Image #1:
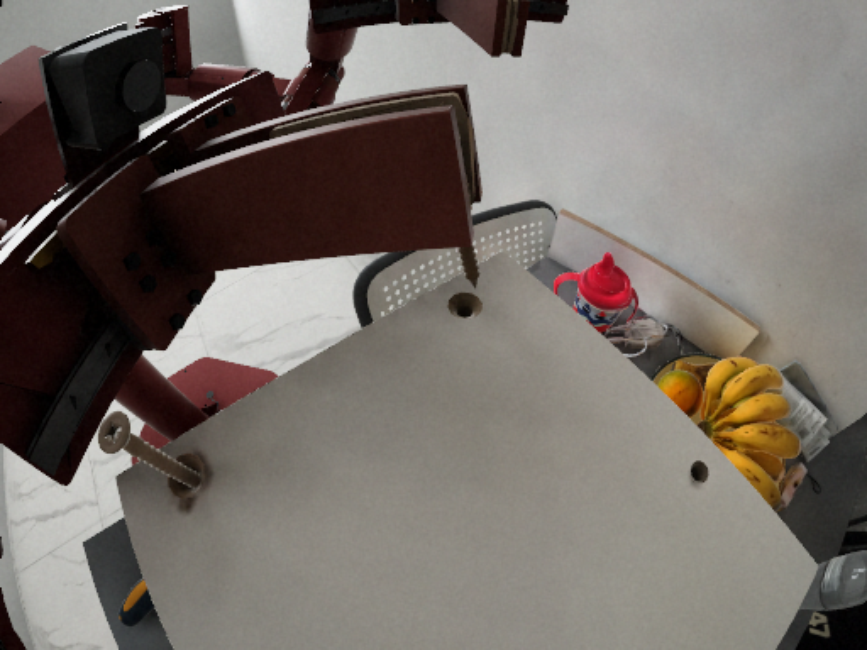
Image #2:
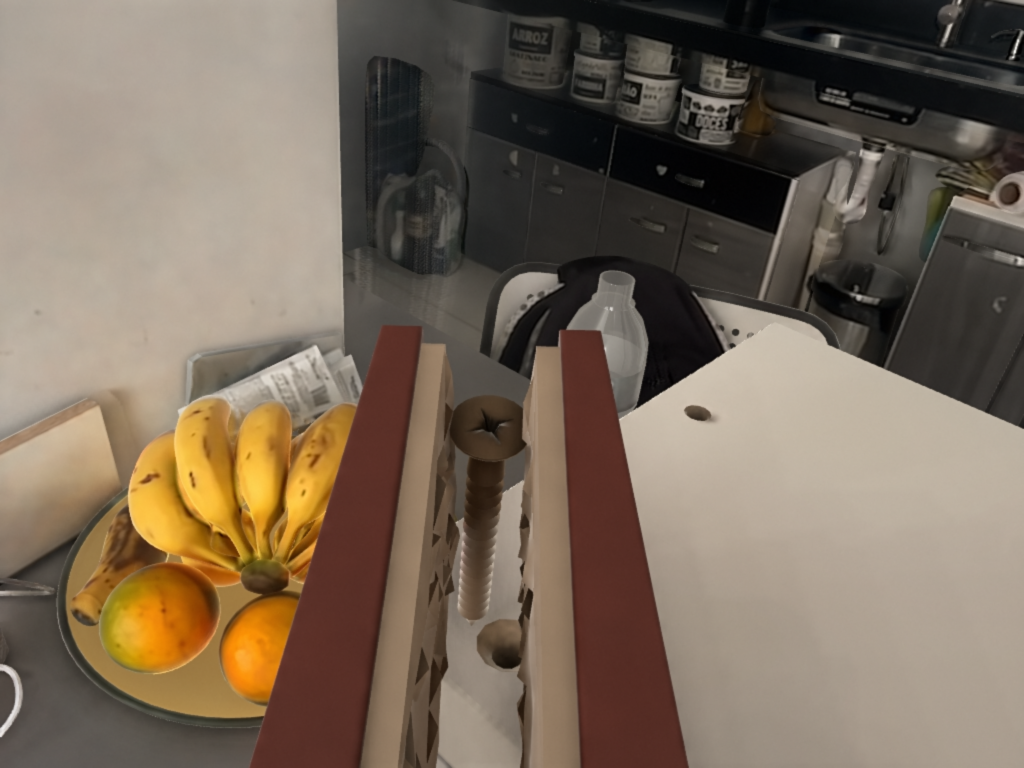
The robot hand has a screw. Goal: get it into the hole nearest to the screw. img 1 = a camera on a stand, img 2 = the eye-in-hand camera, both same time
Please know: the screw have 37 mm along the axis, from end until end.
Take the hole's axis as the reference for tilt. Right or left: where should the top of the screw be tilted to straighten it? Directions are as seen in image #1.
right
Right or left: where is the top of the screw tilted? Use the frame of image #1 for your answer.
left
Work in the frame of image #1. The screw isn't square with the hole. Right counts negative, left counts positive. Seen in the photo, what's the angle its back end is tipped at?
13°
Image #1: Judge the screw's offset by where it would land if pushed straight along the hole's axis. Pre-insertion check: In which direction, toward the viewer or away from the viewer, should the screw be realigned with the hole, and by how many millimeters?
Toward the viewer, 4.4 mm
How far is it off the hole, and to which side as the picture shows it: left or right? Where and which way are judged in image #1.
2.0 mm to the right
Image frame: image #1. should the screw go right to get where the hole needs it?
no
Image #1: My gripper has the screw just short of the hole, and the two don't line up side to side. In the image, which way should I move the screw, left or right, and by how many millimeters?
Left, 2.0 mm
